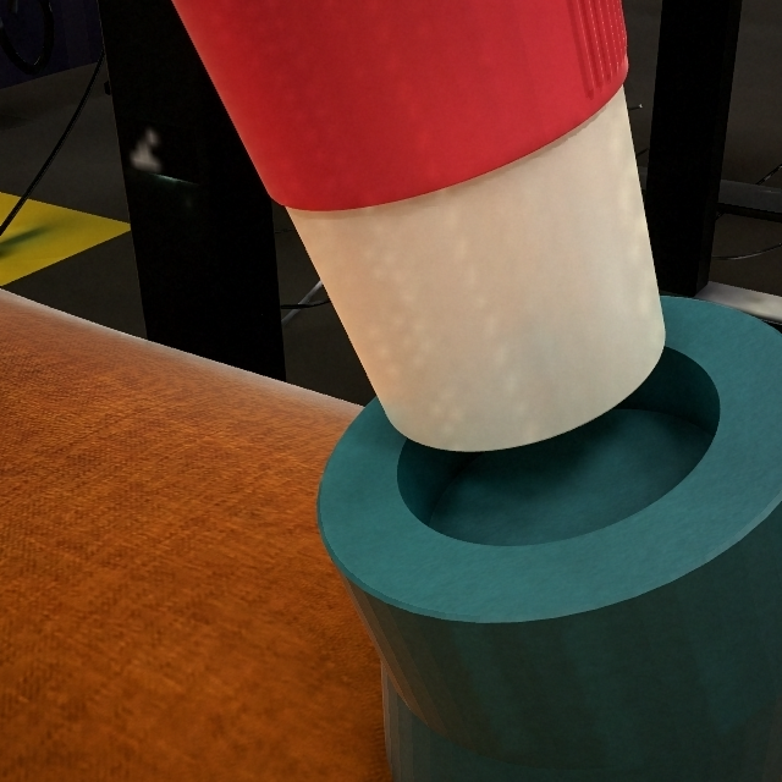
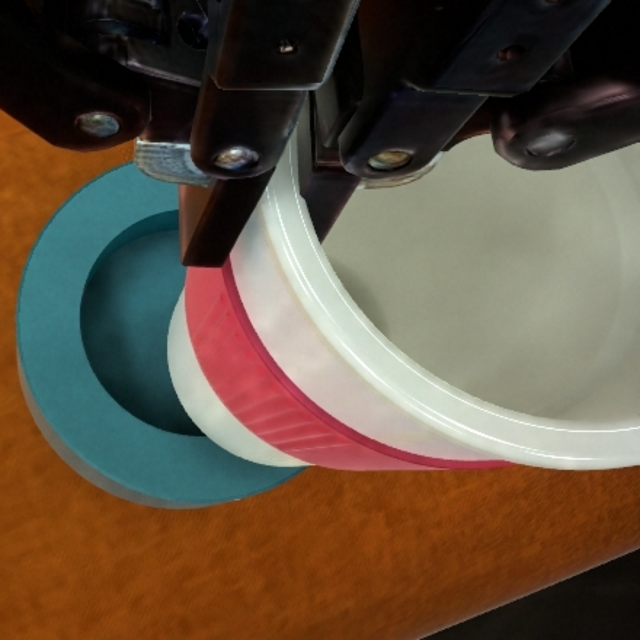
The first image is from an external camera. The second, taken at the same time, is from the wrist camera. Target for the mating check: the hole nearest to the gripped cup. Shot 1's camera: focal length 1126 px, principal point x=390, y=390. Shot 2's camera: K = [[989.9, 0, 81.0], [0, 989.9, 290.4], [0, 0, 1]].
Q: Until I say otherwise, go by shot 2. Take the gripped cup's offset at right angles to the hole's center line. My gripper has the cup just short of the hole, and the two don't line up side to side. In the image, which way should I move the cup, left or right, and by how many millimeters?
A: Left, 24 mm

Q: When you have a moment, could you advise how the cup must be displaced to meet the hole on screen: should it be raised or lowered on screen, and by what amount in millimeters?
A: Raised, 11 mm

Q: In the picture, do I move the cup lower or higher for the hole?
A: Move it higher in the picture.
